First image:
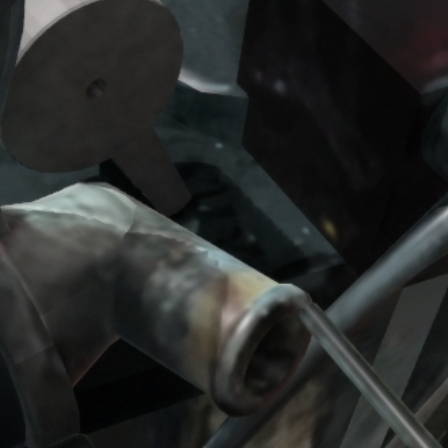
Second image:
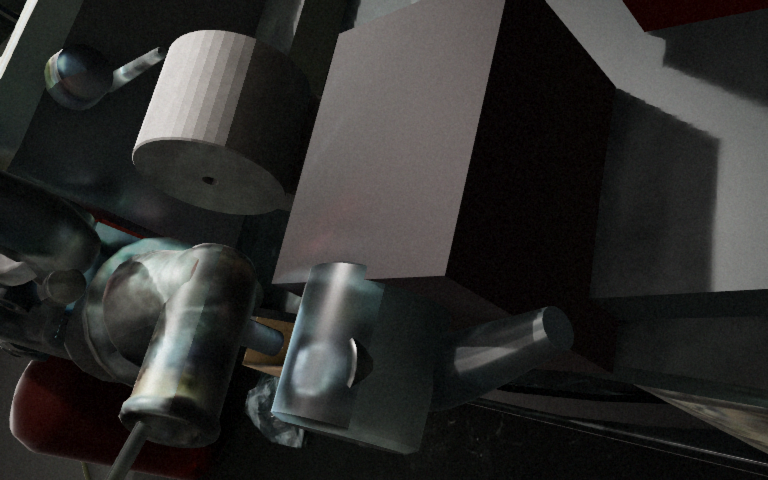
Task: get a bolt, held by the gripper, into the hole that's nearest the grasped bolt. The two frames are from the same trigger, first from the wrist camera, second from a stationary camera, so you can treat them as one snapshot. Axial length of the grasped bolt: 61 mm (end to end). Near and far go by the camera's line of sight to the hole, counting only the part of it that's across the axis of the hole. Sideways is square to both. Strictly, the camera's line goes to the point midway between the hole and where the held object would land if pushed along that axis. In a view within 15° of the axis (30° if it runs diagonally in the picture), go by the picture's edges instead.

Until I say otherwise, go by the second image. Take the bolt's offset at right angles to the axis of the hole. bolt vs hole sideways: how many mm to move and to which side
1.8 mm, left
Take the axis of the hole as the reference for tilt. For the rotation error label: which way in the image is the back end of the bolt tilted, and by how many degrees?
Left, 14°
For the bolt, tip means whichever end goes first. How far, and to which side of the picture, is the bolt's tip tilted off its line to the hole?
14° to the right
